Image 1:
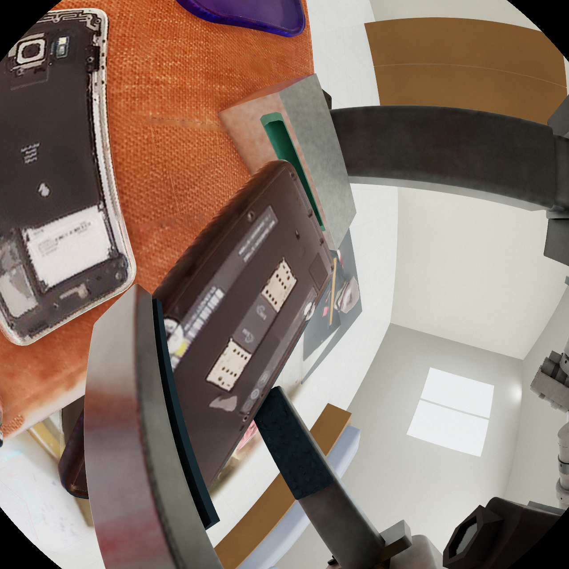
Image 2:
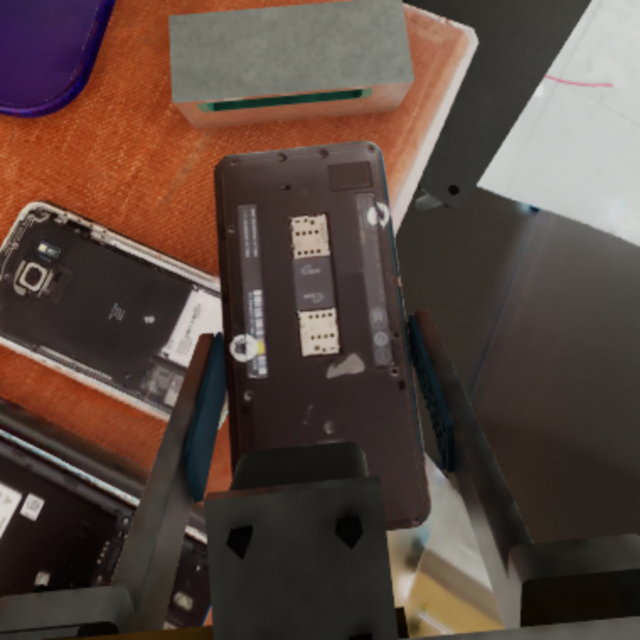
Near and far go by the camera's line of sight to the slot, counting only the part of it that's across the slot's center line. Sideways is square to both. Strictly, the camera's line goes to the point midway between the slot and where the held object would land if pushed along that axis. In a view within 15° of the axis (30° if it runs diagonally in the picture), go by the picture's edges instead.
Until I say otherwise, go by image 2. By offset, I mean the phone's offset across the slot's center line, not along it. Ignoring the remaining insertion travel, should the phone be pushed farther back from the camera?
Yes.
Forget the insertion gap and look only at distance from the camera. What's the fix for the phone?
Move it away from the camera.
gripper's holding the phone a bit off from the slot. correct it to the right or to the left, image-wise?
to the left
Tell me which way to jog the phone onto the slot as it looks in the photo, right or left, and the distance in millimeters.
Left, 2.9 millimeters
